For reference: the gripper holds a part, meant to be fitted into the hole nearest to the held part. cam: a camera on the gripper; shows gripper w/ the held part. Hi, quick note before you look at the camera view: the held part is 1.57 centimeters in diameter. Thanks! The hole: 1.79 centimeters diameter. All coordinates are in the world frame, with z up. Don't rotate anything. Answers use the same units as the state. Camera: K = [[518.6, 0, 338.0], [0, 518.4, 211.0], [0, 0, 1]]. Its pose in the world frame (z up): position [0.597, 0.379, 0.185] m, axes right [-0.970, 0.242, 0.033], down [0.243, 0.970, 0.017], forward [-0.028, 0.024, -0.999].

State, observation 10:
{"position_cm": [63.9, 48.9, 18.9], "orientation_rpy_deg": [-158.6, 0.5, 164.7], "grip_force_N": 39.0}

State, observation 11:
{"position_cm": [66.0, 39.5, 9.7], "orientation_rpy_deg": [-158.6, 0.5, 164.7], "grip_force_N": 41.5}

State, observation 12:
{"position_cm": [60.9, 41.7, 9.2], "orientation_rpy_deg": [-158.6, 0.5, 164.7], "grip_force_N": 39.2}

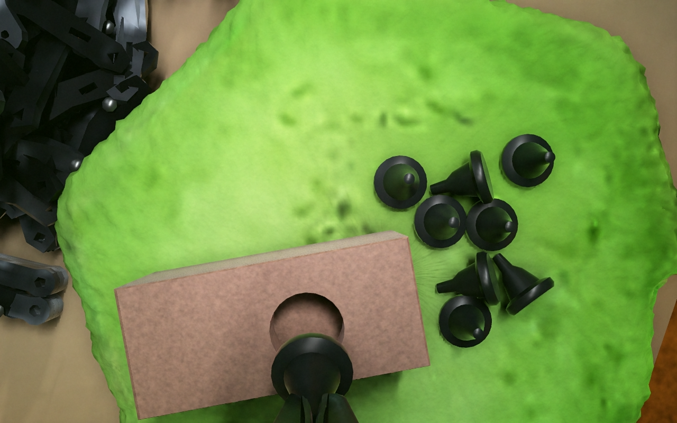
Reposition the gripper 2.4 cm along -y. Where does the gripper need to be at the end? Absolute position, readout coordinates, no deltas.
[60.9, 39.3, 9.2]
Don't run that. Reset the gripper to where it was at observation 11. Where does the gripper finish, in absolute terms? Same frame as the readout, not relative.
[66.0, 39.5, 9.7]
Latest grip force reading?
39.2 N
